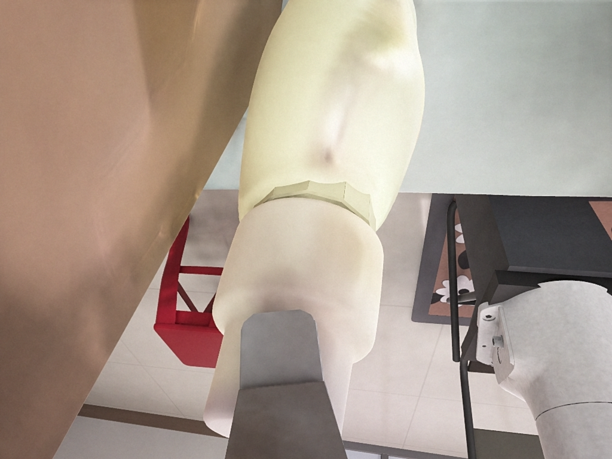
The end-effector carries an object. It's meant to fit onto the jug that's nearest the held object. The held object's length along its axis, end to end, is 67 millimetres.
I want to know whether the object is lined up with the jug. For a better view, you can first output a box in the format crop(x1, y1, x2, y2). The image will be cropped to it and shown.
crop(200, 140, 460, 400)
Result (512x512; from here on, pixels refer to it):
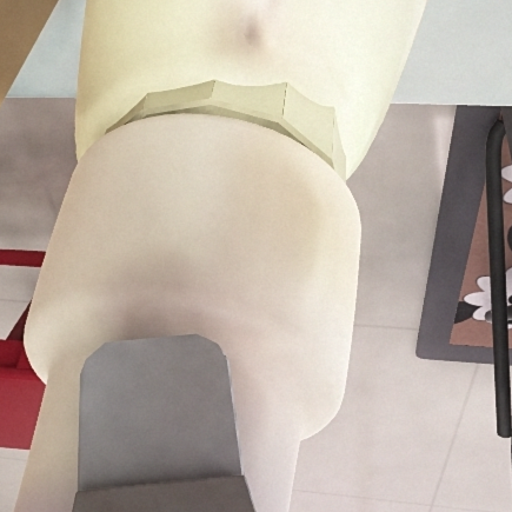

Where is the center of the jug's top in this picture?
[216, 198]

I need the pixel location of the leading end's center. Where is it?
[214, 214]

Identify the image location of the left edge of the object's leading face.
[73, 185]

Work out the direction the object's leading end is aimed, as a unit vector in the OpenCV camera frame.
[0.17, -0.75, 0.64]

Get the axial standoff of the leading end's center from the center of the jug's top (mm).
4.4 mm

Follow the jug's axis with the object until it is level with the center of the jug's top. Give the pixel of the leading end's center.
[217, 199]

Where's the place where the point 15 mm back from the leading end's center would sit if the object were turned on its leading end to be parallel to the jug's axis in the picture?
[202, 274]

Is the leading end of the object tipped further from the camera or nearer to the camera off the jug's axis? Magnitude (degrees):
nearer, 5°

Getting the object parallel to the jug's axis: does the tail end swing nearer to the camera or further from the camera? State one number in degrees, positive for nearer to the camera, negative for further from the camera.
5

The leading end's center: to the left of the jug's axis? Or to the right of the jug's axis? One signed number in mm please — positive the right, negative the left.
0.1
